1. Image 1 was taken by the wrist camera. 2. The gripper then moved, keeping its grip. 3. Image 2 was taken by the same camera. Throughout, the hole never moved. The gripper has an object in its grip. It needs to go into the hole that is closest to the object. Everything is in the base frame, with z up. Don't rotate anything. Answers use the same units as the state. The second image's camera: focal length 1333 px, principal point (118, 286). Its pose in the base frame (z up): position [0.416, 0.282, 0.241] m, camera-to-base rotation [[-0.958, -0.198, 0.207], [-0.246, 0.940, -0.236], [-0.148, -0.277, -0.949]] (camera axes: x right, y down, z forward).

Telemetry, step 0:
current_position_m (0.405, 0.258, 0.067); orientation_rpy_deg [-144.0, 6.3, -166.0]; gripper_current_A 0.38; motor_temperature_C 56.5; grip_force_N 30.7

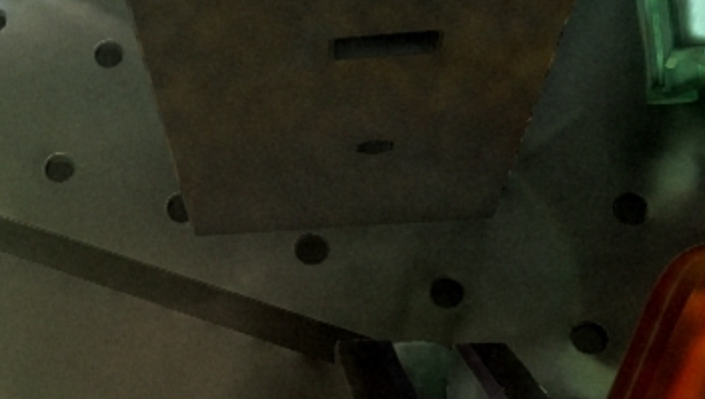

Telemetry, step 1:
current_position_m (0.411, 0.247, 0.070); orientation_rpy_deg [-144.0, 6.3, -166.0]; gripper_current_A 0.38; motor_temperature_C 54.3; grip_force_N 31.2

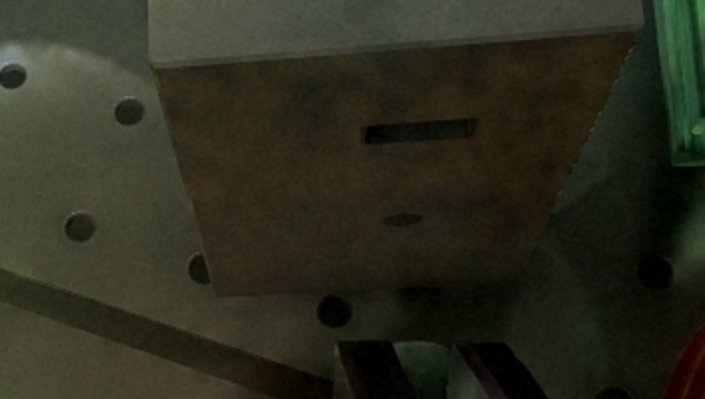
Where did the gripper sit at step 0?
(0.405, 0.258, 0.067)
